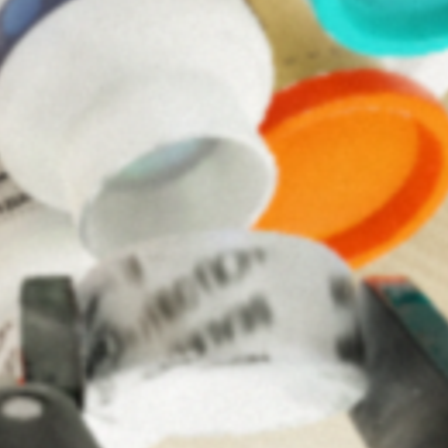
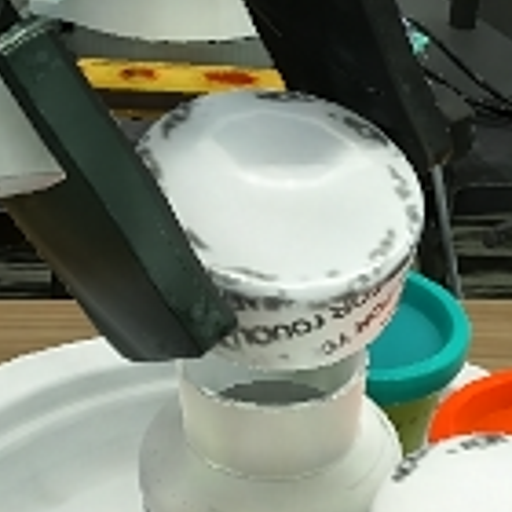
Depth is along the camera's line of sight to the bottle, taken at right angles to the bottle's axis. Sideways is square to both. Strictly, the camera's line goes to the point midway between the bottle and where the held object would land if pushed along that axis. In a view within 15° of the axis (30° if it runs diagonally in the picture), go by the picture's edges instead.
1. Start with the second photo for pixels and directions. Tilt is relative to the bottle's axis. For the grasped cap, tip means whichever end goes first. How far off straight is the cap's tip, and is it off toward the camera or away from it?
20.2°, away from the camera

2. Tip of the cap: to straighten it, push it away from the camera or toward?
Toward

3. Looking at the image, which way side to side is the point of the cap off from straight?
Left

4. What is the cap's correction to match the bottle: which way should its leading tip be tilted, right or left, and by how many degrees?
Right, 4.0 degrees
